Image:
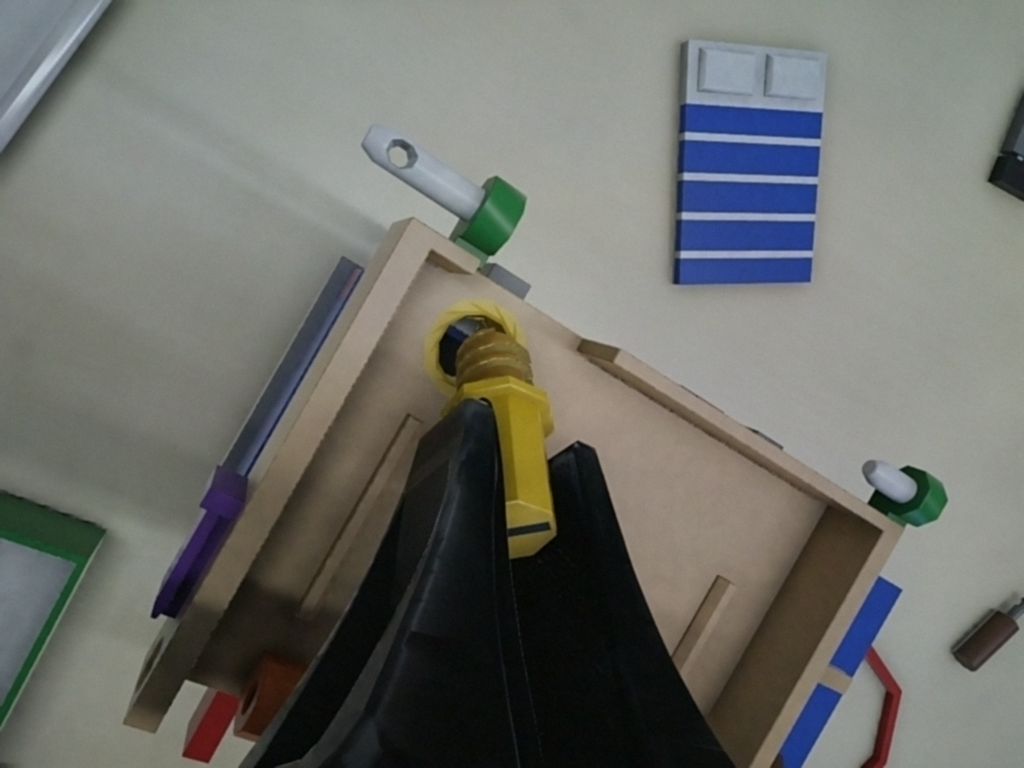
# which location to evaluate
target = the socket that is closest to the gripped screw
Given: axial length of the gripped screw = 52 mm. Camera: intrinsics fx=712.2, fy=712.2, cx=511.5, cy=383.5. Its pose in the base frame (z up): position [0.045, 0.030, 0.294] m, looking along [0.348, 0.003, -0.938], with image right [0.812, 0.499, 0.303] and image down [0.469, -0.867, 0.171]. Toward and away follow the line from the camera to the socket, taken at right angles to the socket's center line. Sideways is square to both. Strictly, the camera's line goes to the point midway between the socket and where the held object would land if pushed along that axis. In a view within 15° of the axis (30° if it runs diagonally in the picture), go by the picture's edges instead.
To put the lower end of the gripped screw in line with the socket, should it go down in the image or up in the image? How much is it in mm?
Down, 2 mm
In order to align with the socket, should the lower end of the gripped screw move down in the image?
Yes
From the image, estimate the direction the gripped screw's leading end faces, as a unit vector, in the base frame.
[-0.14, 0.57, -0.81]
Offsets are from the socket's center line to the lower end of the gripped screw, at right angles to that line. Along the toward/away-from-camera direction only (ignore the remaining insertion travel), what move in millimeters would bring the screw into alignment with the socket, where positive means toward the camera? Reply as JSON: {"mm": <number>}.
{"mm": 1}
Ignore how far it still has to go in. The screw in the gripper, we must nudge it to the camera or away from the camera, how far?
To the camera, 1 mm.
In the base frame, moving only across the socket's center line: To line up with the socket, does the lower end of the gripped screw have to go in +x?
No
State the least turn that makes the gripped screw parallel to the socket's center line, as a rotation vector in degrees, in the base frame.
[-35, -9, 0]
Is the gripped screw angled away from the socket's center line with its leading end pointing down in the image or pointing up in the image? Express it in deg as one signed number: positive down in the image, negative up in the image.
-35
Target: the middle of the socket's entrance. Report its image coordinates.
(476,352)
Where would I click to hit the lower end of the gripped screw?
(492,353)
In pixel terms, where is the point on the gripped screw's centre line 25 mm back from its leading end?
(498,428)
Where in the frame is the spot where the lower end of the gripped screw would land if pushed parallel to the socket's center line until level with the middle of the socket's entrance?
(481,348)
